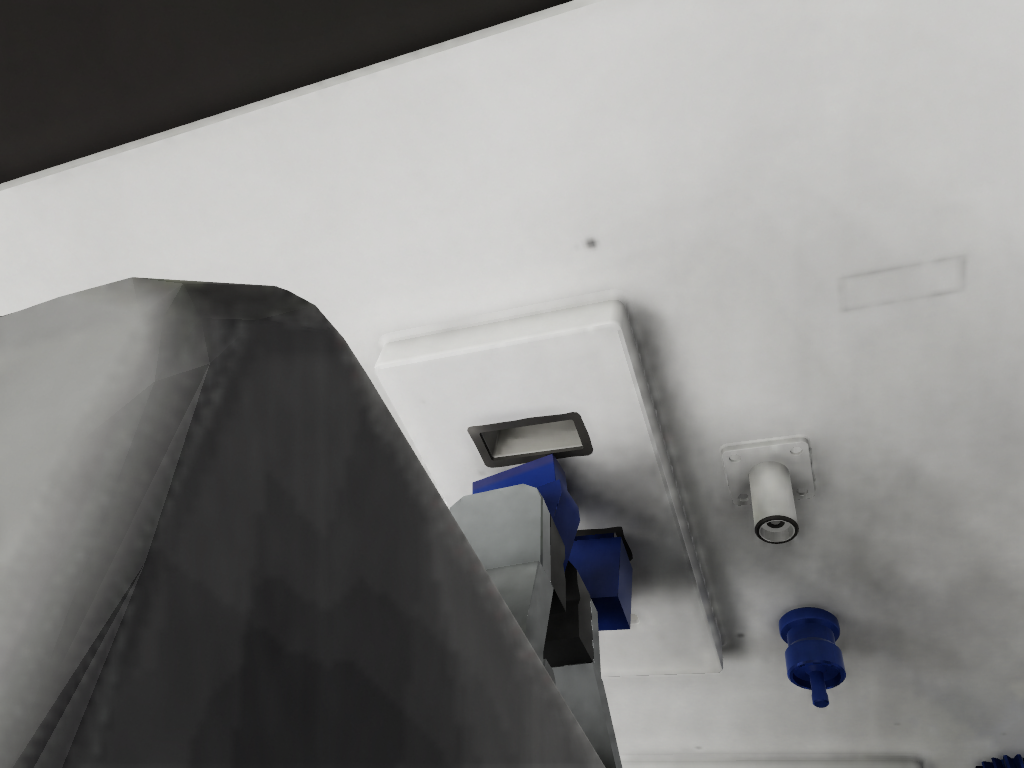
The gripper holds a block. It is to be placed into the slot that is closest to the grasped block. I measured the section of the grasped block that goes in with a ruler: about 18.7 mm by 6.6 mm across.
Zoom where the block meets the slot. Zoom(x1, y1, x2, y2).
zoom(420, 360, 620, 560)
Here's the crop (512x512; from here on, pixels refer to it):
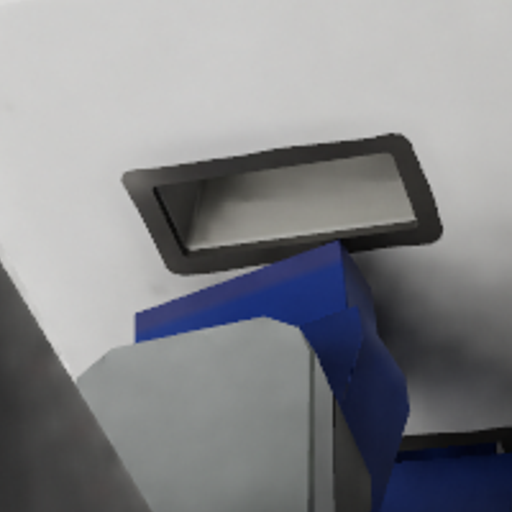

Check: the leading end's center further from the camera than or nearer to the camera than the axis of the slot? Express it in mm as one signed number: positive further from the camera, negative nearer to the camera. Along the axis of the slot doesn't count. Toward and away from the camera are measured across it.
8.5

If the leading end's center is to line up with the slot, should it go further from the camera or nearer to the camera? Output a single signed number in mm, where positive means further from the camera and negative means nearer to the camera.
-8.5

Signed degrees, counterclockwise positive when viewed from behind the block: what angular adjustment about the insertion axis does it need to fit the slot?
-7.0

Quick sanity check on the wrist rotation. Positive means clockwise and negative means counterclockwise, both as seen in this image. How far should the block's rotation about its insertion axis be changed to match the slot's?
7.0°

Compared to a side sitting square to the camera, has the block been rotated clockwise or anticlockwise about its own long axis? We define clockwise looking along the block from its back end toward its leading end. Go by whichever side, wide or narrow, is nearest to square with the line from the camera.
Anticlockwise

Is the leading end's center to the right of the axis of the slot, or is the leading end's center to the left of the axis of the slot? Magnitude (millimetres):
Left, 1.1 mm

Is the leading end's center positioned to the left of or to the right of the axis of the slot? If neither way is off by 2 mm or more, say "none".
none
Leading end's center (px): [252, 301]
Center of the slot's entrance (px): [284, 207]
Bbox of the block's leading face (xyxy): [133, 239, 372, 360]
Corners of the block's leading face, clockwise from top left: [133, 313], [340, 239], [372, 289], [169, 360]
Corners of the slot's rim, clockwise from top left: [149, 185], [391, 150], [420, 228], [184, 259]
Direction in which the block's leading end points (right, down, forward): [-0.04, -0.65, 0.76]
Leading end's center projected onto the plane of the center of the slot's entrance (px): [257, 275]
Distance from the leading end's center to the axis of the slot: 8.5 mm
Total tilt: 10.7 degrees
